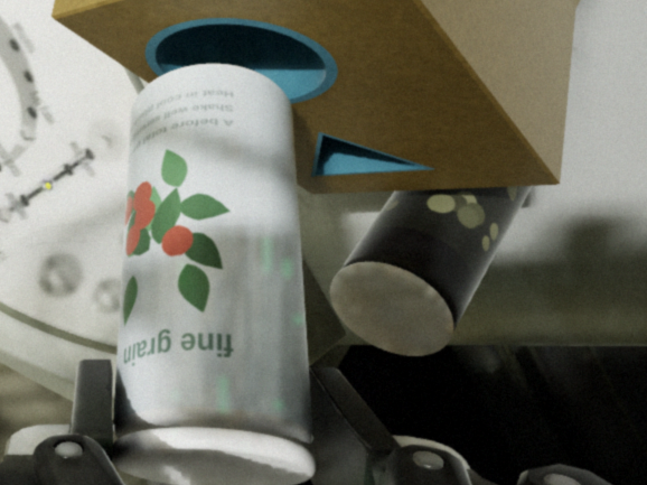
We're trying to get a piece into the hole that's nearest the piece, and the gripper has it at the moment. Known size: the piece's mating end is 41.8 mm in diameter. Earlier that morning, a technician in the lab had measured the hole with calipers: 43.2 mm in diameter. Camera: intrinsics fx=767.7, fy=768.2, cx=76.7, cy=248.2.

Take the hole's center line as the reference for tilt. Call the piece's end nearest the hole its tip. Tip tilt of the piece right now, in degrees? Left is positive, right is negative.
+8°
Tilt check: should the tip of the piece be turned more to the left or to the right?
right
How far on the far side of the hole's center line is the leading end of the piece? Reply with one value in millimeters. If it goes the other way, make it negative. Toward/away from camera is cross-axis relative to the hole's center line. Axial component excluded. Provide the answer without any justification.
+4.3
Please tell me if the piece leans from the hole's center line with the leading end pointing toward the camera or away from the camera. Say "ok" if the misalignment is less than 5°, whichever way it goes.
away
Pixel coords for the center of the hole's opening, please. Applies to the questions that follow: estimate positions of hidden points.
[238, 67]
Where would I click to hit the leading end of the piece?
[210, 112]
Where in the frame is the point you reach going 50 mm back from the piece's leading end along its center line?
[207, 288]
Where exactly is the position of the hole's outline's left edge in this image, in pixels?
[154, 55]
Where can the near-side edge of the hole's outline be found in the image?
[247, 25]
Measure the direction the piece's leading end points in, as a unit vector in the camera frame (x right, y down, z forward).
[0.09, -0.89, 0.45]
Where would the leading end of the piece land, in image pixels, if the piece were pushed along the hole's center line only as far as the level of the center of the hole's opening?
[217, 71]
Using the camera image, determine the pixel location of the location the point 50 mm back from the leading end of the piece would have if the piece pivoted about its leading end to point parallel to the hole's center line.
[175, 300]
